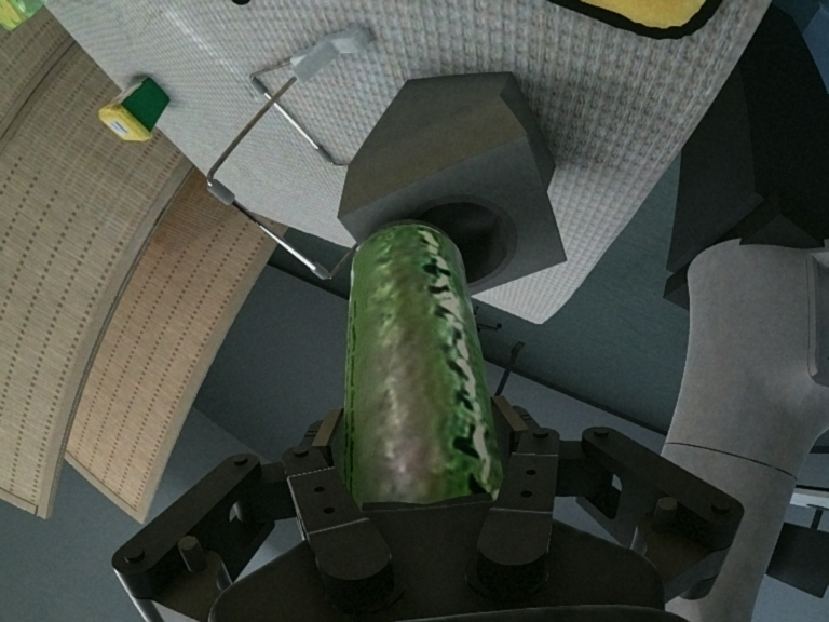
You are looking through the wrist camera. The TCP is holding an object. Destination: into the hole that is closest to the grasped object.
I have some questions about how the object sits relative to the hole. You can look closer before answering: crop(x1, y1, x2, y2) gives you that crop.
crop(170, 50, 670, 550)
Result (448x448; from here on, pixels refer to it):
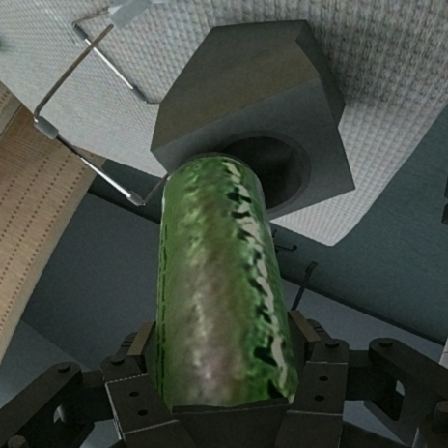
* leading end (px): [211, 187]
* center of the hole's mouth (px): [256, 177]
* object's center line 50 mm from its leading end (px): [216, 255]
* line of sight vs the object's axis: 43°
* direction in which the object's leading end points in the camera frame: [-0.06, -0.77, 0.64]
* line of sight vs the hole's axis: 41°
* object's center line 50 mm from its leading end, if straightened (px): [214, 254]
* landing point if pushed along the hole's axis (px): [211, 183]
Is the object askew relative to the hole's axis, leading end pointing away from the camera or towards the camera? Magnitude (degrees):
towards, 1°
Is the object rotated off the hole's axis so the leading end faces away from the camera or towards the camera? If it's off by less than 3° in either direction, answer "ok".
ok
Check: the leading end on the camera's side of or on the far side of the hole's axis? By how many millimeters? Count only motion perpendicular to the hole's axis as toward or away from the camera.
far side, 0.9 mm
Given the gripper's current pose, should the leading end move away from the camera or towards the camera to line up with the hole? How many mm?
towards, 0.9 mm
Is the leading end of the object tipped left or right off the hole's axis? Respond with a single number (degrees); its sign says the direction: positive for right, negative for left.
-2
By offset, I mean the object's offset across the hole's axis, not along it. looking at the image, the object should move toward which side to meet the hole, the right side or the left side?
the right side
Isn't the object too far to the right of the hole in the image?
No
